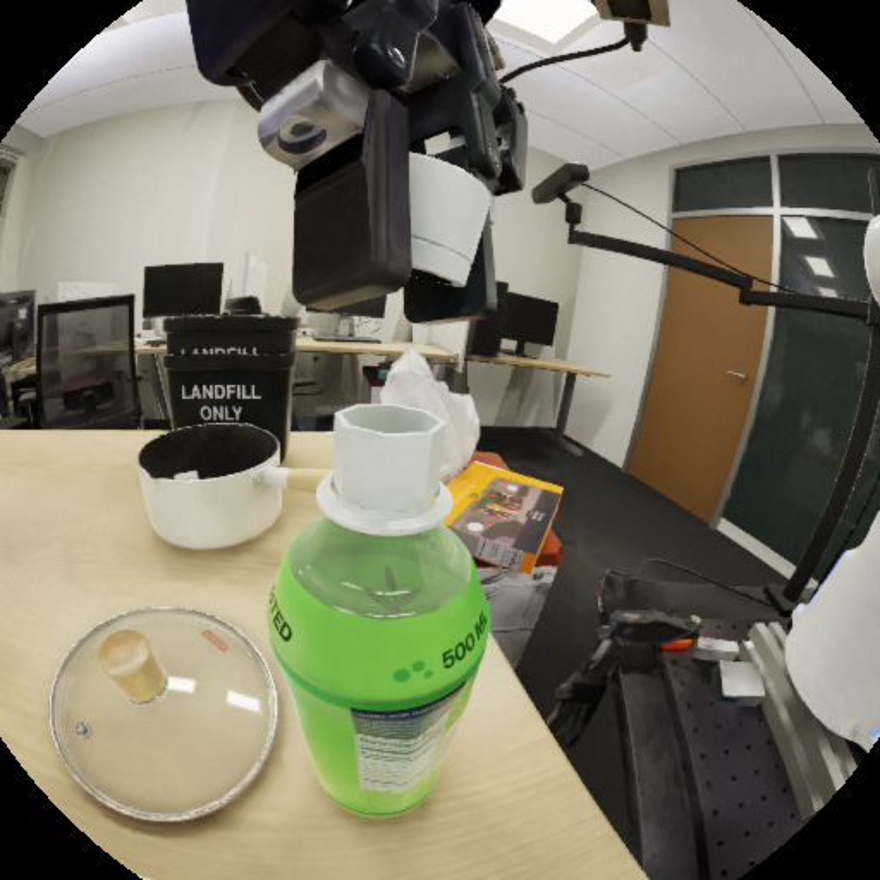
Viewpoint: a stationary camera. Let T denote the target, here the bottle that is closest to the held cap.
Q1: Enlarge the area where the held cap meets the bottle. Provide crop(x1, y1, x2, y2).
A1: crop(170, 40, 610, 480)
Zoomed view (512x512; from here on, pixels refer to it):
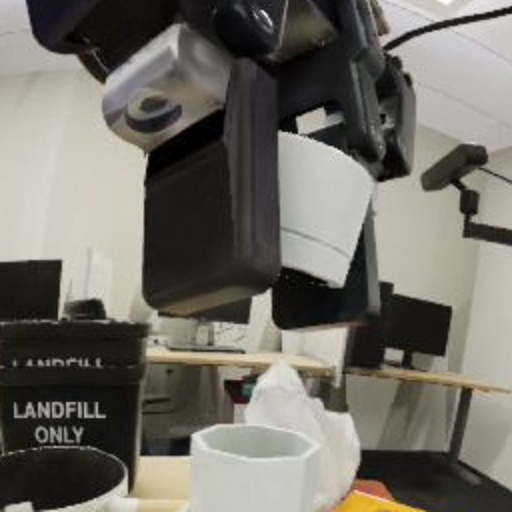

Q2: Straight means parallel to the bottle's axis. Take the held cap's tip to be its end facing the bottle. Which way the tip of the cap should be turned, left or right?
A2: It should be turned to the right.

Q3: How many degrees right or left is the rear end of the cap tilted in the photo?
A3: 9° right.

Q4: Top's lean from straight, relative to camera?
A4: 2° toward the camera.

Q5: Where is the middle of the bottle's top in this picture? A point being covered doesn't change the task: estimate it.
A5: x=255, y=439

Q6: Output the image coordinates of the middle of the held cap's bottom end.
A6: x=260, y=266

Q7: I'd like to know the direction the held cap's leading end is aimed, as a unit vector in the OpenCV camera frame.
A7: [-0.28, 0.90, 0.33]

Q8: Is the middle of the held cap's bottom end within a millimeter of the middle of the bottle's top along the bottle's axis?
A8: no

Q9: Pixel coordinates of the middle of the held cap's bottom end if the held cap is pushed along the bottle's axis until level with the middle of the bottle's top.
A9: x=243, y=438
